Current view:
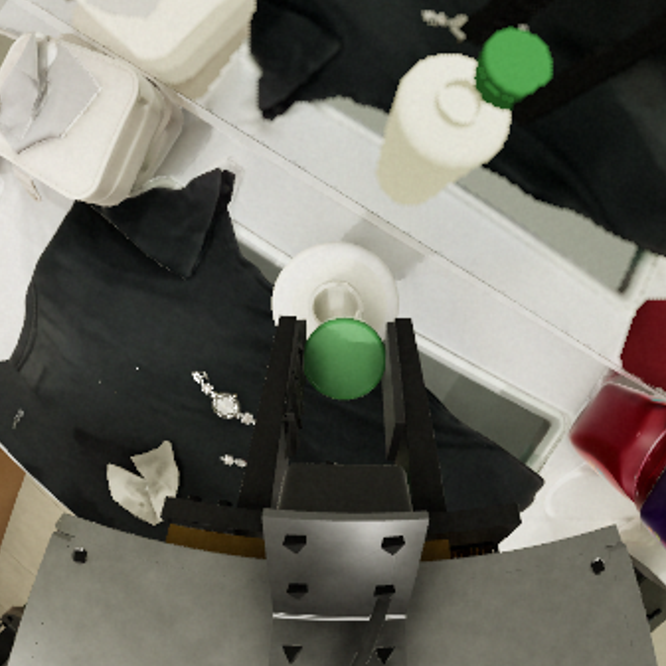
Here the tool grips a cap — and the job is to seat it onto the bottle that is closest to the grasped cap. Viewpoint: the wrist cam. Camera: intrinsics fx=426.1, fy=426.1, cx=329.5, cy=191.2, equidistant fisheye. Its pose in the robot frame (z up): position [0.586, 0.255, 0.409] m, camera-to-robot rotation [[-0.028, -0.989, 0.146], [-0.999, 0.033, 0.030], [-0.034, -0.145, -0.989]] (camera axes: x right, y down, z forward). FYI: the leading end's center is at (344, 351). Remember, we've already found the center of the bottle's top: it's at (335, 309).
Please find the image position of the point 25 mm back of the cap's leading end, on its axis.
(344, 359)
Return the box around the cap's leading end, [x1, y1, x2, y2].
[307, 315, 381, 387]
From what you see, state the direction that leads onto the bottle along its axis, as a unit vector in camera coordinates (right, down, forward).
[0.03, 0.14, 0.99]
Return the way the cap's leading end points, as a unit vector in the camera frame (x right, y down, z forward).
[0.03, 0.25, 0.97]
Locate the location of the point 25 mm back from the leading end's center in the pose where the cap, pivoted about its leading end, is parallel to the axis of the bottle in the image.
(344, 366)
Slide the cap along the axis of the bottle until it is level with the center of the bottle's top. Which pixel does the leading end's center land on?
(344, 342)
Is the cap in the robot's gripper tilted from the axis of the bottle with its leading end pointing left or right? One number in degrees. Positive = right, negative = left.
0
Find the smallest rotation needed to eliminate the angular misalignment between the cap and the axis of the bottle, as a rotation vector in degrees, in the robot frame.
[0, -6, 0]
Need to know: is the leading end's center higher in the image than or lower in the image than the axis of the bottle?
Lower
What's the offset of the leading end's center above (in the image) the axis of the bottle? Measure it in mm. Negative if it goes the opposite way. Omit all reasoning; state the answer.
-16.3
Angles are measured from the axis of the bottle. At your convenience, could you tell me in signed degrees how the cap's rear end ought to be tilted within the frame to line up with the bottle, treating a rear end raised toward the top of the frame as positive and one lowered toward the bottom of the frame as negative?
-6°
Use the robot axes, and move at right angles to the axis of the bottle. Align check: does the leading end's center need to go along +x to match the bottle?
Yes
